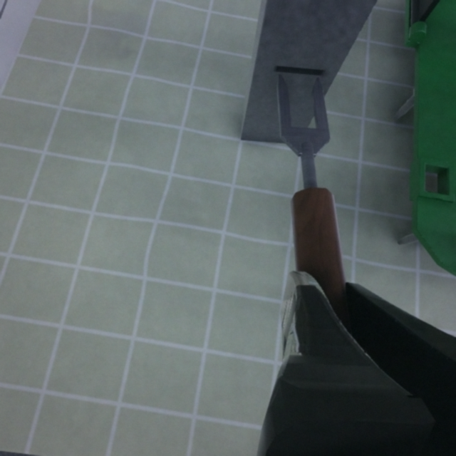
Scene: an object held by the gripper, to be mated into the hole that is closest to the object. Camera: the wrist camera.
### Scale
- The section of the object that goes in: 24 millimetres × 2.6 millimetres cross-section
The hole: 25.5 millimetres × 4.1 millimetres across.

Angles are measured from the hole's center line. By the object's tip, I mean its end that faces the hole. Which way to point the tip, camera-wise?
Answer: Toward the camera.
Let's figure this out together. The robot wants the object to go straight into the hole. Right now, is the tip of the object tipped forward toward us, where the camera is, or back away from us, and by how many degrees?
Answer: Back away from us, 9.4 degrees.
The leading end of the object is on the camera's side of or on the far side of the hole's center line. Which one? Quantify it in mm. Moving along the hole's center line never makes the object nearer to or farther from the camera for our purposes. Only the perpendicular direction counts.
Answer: 2 mm to the camera's side
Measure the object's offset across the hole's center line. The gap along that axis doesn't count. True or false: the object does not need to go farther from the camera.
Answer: False
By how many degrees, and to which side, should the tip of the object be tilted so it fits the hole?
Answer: 4.3° to the right
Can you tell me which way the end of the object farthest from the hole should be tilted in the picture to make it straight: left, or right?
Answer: Left
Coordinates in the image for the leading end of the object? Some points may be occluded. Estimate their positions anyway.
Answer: (298, 77)
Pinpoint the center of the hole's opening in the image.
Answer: (299, 70)
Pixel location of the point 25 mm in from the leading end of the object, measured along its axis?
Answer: (302, 113)
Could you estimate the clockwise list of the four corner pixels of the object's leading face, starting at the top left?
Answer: (278, 73), (319, 77), (318, 81), (277, 78)
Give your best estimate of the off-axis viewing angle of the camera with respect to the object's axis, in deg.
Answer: 41.2
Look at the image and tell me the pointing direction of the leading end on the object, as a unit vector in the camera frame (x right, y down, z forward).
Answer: [0.01, -0.91, 0.42]
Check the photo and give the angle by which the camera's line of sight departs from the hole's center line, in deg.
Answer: 49.4
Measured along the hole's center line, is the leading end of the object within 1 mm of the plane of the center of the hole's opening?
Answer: No
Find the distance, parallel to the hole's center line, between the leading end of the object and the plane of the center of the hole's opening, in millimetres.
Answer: 6 mm
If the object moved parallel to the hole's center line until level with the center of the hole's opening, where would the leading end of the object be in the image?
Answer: (298, 68)
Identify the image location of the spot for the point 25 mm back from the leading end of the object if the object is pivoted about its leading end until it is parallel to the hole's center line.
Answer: (298, 119)
